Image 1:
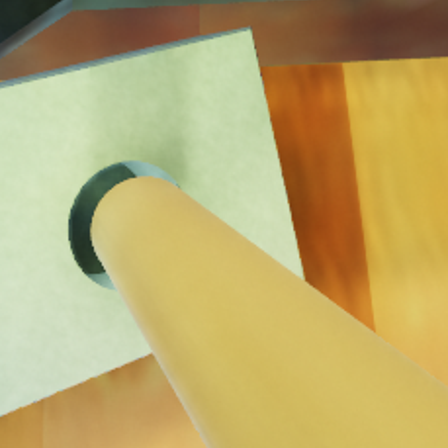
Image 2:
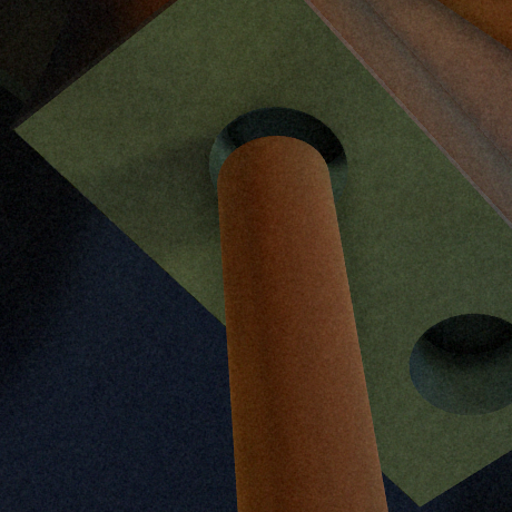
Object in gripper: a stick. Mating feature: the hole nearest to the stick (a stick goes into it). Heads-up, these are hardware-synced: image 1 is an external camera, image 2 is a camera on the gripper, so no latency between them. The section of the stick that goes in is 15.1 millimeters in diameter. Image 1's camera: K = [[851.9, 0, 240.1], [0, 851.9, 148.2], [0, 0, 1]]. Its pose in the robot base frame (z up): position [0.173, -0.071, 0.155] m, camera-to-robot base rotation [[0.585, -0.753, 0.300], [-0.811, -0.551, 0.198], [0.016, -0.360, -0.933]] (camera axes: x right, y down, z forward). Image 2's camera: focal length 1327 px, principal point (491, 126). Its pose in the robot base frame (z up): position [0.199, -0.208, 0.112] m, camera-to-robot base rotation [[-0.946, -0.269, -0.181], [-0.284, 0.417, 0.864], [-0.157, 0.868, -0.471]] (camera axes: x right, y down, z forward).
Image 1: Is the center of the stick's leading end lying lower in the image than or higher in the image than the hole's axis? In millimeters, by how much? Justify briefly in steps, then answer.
Leading end at (143, 227), hole at (131, 226)
Gap along the axis ≈ 3.6 mm
Pushed straight in, it lands at (133, 224)
Its miss has a component of 2.0 px up in the image
Scale that way ≈ 6.93 px/mm
Offset = 2.0 / 6.93 = 0.3 mm
Answer: 0.3 mm higher
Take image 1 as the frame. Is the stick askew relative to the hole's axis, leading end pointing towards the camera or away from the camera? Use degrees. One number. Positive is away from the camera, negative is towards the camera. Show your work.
Leading end at (143, 227)
50 mm back along its center line: (255, 358)
If it were straight, that would be at (358, 290)
The difference has a component of 72.8 px towards the camera
At about 9.2 px/mm, that's 72.8 / 9.2 = 7.9 mm
Its rear end leans asin(7.9 / 50) = 9° that way, so its leading end points away from the camera
Answer: 9
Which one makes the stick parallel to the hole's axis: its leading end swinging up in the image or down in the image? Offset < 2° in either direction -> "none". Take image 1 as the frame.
down
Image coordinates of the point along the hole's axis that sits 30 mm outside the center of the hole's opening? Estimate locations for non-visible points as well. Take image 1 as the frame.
(229, 255)
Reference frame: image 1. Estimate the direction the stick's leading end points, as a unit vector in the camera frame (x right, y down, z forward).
[-0.30, -0.14, 0.94]
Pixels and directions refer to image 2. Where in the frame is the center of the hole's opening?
(278, 168)
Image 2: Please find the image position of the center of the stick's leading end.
(273, 179)
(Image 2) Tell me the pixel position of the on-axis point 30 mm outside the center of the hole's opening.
(252, 292)
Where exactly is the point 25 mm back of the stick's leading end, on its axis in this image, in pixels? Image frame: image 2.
(290, 304)
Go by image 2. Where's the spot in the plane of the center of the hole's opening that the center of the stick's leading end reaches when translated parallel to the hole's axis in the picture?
(276, 166)
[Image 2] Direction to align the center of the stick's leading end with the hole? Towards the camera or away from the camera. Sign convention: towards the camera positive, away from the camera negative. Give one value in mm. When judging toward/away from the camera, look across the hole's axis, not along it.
-0.3
